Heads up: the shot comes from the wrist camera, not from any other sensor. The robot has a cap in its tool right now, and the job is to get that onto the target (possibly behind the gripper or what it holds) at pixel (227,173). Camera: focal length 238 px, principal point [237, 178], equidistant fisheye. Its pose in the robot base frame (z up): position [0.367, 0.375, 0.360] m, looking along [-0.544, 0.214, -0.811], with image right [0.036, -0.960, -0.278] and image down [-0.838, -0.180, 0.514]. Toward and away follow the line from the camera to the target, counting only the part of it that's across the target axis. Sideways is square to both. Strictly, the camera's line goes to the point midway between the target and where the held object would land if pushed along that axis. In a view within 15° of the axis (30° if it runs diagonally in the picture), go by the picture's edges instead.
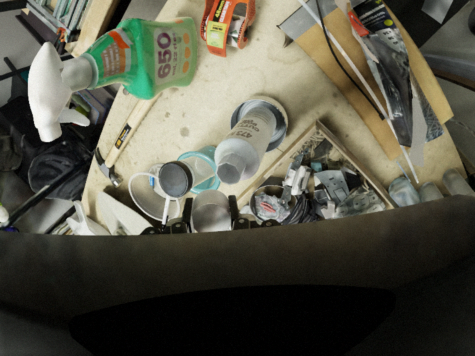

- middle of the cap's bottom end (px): [211, 205]
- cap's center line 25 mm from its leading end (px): [211, 220]
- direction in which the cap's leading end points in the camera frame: [-0.09, -0.39, 0.91]
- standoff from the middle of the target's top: 39 mm
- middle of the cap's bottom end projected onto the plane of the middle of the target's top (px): [225, 182]
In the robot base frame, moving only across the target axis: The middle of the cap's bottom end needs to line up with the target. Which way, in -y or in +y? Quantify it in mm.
-y, 3 mm
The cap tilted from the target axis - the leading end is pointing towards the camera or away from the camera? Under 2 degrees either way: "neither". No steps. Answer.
away
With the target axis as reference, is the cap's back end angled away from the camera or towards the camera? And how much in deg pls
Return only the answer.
towards, 18 degrees
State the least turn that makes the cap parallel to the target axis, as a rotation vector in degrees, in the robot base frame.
[-21, -10, 0]
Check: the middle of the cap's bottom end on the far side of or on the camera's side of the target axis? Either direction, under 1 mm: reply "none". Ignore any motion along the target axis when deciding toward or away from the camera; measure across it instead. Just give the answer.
far side
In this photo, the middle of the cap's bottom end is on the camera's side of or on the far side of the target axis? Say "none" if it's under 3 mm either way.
far side
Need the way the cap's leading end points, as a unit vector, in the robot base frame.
[-0.17, 0.36, -0.92]
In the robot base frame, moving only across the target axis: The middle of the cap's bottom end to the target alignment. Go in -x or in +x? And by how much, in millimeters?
+x, 11 mm
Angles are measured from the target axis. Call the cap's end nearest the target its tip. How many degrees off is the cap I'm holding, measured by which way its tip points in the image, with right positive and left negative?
-14°
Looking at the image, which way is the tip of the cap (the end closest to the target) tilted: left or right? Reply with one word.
left
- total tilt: 23 degrees
